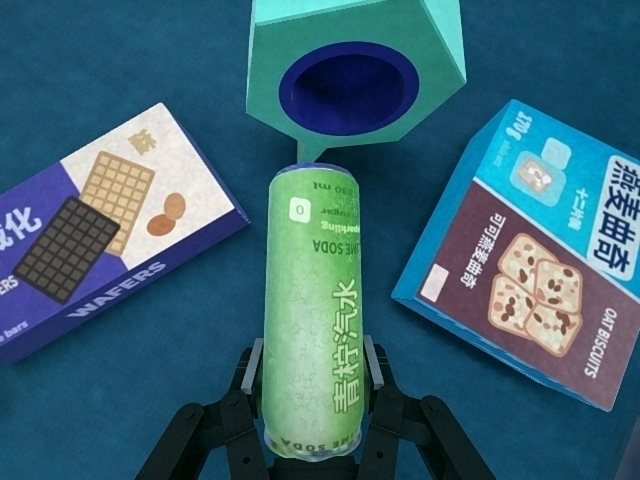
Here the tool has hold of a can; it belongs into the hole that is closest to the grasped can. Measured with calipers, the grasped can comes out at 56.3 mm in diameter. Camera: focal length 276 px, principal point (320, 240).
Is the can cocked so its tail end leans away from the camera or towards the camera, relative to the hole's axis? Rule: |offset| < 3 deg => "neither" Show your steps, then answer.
If it were straight, the can would be seen about 69° from end-on
It's seen about 68° from end-on
Its tail end leans 69 - 68 = 1° towards the camera, so its leading end points away from the camera
Answer: neither
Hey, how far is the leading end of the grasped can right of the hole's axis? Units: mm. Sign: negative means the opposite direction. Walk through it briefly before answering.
Leading end at (314, 179), hole at (347, 100)
Gap along the axis ≈ 31.2 mm
Pushed straight in, it lands at (314, 134)
Its miss has a component of 32.6 px left
Scale that way ≈ 1.68 px/mm
Offset = 32.6 / 1.68 = 19.4 mm
Answer: -19.4
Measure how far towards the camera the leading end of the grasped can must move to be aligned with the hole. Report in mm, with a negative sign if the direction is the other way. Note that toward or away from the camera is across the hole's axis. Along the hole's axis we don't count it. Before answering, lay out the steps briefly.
Leading end at (314, 179), hole at (347, 100)
Gap along the axis ≈ 31.2 mm
Pushed straight in, it lands at (314, 134)
Its miss has a component of 33.0 px away from the camera
Scale that way ≈ 0.98 px/mm
Offset = 33.0 / 0.98 = 33.7 mm
Answer: +33.7
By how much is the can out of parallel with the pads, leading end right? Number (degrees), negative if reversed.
+1
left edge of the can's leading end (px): (275, 179)
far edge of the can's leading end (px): (316, 192)
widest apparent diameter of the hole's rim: 115 px
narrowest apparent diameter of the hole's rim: 75 px
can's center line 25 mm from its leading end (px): (314, 217)
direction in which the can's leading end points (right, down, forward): [0.00, -0.98, 0.17]
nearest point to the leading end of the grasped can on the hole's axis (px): (348, 154)
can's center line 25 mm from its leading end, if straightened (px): (314, 217)
